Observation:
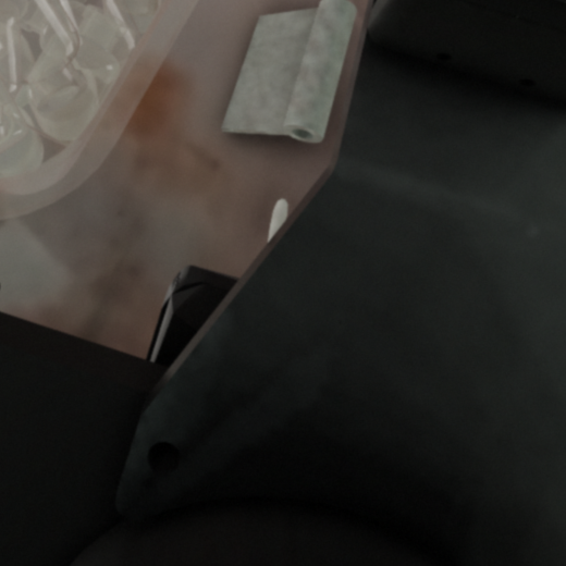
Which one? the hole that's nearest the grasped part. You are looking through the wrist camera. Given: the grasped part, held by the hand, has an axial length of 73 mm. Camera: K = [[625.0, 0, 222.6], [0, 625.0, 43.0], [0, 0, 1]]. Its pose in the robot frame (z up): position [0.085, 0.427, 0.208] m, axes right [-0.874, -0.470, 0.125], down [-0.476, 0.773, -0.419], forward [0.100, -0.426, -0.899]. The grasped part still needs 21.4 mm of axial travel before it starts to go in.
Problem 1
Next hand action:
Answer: It's lined up and straight, so guide it straight in.
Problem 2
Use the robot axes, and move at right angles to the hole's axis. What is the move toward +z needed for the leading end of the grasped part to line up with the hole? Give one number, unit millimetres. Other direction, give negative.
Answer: 0
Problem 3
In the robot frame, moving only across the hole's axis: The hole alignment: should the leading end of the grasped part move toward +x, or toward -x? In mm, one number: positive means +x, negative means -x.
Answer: 0
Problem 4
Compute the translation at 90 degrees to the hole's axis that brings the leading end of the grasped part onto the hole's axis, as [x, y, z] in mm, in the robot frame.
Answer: [-0.3, -0.1, 0.0]
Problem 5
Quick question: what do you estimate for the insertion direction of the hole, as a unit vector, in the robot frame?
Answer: [0.18, -0.98, 0.00]
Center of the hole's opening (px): [302, 133]
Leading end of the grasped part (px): [283, 199]
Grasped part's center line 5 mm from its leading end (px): [279, 216]
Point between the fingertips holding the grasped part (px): [257, 308]
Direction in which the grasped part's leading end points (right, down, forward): [0.28, -0.86, 0.42]
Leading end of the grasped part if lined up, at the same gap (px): [284, 199]
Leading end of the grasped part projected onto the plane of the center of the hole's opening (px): [301, 133]
